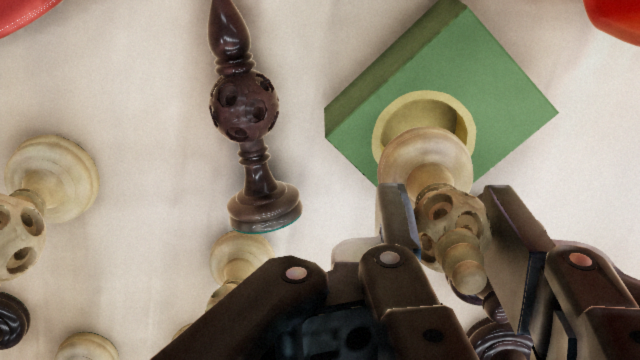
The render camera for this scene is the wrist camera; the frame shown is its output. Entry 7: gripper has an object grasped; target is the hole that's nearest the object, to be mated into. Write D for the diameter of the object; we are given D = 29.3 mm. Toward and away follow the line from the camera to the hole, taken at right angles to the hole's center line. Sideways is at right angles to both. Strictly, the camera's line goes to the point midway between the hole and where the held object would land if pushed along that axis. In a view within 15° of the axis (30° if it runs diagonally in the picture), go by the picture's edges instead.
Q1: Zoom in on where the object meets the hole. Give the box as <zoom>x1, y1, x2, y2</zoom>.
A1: <zoom>260, 10, 610, 360</zoom>
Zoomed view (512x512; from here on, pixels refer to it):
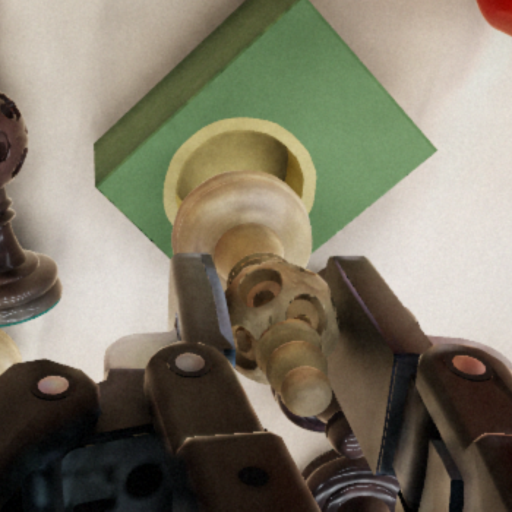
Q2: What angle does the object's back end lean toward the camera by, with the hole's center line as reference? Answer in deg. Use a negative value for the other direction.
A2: 0
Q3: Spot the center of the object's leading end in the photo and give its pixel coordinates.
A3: x=239, y=232
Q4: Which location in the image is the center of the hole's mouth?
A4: x=239, y=190
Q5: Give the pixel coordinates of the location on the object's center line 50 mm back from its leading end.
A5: x=286, y=350
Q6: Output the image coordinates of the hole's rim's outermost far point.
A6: x=262, y=244
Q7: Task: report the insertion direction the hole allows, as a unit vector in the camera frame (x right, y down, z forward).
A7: [0.00, -0.40, 0.92]
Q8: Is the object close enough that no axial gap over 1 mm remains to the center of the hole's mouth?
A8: no
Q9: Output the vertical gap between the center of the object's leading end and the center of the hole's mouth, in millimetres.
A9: 23.1 mm
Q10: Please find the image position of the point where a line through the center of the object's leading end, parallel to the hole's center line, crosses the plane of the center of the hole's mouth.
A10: x=224, y=195
